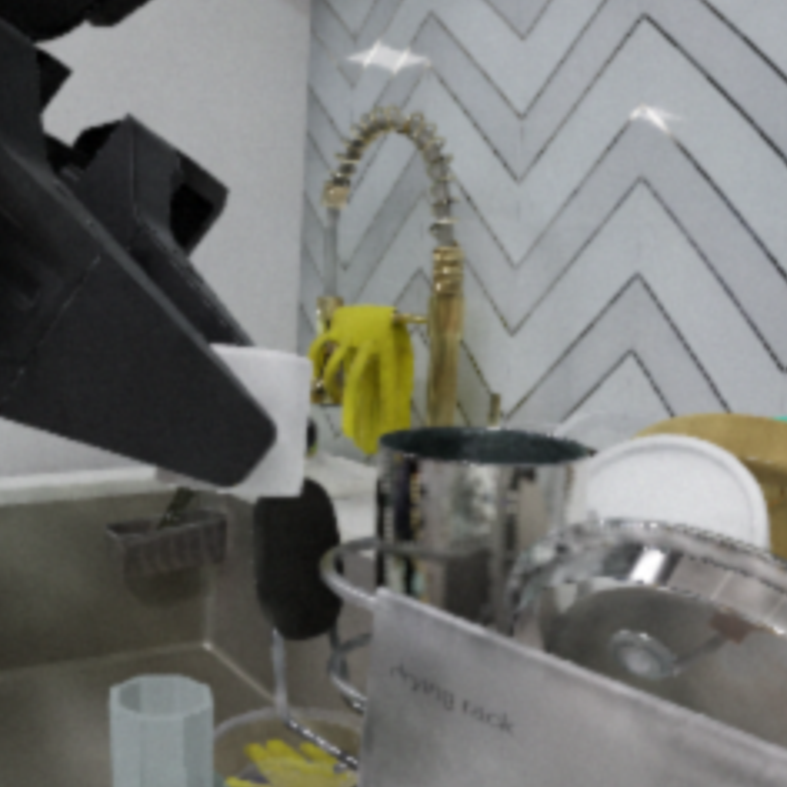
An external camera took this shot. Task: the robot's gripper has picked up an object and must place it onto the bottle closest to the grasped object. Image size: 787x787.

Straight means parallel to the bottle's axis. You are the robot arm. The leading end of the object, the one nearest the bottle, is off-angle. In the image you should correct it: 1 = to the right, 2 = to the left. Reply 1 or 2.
1

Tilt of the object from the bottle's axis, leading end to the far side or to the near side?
Near side

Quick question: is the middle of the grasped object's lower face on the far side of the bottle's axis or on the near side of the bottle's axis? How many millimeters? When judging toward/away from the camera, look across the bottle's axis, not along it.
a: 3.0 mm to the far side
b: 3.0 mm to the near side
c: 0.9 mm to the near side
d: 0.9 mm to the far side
a

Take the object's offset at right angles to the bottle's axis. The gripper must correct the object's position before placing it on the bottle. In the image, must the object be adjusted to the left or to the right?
To the left

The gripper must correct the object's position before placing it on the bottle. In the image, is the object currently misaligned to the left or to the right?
To the right

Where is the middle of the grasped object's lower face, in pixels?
(227, 487)

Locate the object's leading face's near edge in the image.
(231, 493)

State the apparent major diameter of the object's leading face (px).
147 px

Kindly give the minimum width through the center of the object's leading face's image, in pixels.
11 px

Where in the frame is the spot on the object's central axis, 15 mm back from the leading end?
(237, 391)

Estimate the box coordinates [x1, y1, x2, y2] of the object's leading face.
[154, 479, 300, 496]

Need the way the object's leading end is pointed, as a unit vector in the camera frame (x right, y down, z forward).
[-0.11, 0.98, 0.14]

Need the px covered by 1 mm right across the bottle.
6.1

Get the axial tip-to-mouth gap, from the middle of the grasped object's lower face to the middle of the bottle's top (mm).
34.4 mm

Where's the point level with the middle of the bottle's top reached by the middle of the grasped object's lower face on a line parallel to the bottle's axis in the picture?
(223, 688)

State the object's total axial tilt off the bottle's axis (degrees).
9°
